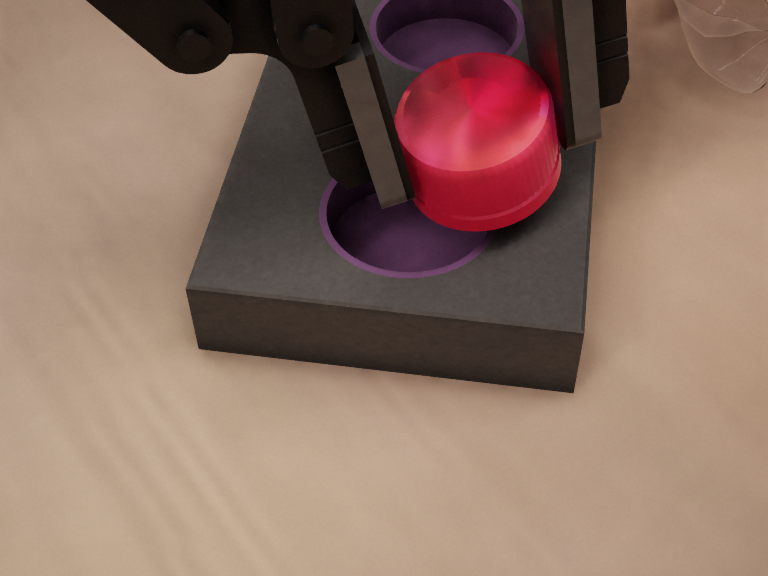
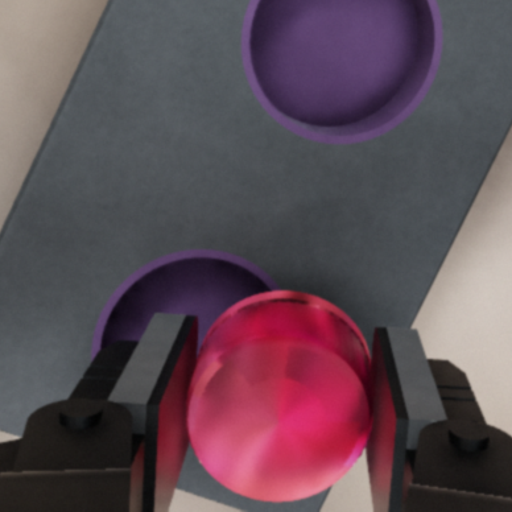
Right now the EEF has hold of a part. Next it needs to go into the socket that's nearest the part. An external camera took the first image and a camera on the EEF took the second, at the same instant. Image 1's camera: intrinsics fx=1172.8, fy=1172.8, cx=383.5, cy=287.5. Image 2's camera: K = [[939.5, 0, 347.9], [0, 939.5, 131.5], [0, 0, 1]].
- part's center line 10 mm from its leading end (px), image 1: [476, 134]
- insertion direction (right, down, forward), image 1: [0.02, 0.65, 0.76]
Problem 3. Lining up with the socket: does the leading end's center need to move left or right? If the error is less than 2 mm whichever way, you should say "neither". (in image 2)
left
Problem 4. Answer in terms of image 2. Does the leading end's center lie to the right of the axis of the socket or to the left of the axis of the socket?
right
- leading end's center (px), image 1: [483, 168]
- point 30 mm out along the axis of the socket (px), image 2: [209, 427]
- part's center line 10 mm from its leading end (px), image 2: [281, 401]
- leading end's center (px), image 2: [284, 371]
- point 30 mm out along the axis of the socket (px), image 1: [409, 90]
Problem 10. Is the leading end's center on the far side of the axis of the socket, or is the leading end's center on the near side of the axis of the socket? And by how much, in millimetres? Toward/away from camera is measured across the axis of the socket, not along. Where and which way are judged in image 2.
far side, 5.4 mm
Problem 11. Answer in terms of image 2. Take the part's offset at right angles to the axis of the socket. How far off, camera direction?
5.4 mm too far from the camera.
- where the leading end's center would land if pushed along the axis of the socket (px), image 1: [481, 200]
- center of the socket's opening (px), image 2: [196, 347]
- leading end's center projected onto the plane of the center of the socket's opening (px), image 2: [276, 352]
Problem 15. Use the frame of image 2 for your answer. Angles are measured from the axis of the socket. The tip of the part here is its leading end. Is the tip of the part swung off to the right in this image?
Yes.
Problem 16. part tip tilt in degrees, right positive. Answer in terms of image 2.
12
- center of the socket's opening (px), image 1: [409, 209]
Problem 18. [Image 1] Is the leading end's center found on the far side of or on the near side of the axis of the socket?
far side
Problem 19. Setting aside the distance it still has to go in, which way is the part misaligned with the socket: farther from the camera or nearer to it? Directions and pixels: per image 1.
Farther
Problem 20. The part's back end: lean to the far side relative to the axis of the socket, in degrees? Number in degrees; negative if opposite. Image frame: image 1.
-8
